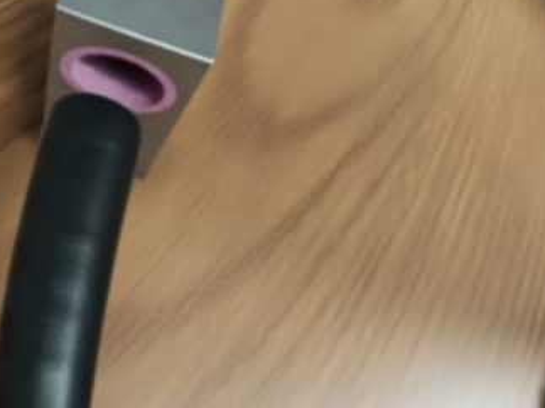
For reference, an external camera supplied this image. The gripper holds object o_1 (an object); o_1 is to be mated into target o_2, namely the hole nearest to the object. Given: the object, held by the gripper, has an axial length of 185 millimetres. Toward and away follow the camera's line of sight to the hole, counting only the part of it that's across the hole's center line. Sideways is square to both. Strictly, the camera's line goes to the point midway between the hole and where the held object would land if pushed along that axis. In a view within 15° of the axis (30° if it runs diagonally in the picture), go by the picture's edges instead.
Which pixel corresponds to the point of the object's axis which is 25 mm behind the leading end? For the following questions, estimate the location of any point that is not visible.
(69, 226)
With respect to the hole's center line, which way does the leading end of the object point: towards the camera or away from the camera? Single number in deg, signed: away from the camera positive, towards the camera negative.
0.9
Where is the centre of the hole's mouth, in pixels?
(117, 82)
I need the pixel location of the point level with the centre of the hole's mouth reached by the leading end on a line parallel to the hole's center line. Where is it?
(111, 72)
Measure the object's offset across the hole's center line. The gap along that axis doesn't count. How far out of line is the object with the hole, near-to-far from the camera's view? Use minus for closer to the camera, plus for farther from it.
-3 mm
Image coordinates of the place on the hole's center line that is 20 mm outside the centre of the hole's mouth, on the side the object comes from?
(94, 165)
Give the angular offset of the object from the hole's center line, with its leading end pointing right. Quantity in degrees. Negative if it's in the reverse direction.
0.4
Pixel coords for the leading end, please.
(100, 108)
